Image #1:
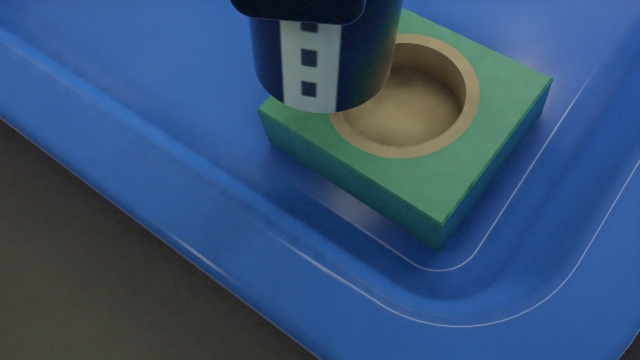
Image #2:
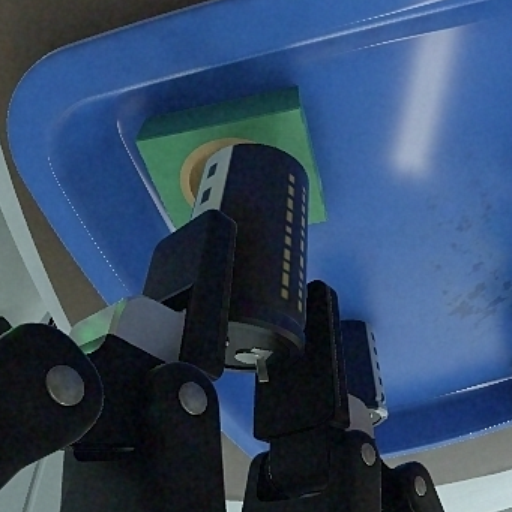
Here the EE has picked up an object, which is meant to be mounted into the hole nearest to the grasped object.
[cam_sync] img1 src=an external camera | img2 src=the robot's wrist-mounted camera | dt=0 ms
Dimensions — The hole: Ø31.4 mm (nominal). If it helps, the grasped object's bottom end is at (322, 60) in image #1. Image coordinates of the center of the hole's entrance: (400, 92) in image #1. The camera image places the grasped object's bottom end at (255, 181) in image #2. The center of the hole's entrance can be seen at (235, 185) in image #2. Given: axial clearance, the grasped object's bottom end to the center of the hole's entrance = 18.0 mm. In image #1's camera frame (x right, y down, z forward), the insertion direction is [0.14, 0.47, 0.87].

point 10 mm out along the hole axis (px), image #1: (400, 66)
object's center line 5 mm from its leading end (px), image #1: (322, 45)
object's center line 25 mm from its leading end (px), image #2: (245, 251)
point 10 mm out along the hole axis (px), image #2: (232, 204)
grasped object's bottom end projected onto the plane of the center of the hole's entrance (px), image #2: (258, 147)
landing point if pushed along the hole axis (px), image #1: (332, 107)
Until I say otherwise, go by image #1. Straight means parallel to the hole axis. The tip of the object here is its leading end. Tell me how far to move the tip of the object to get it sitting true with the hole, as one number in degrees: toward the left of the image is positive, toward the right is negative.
-9°
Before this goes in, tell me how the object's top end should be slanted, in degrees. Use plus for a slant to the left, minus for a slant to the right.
+9°
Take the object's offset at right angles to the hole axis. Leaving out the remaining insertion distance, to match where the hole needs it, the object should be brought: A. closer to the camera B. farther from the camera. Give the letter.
B
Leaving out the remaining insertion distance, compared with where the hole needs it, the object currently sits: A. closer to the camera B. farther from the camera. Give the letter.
A
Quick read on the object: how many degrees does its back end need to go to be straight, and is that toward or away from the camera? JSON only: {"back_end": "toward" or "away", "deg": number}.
{"back_end": "toward", "deg": 2}
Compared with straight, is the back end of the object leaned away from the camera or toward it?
Away from the camera
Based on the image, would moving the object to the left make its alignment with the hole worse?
Yes
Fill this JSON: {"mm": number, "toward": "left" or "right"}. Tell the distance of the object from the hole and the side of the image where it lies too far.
{"mm": 17.3, "toward": "left"}
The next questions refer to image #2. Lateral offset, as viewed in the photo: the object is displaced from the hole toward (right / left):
Right
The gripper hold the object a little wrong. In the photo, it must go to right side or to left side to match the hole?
Left side
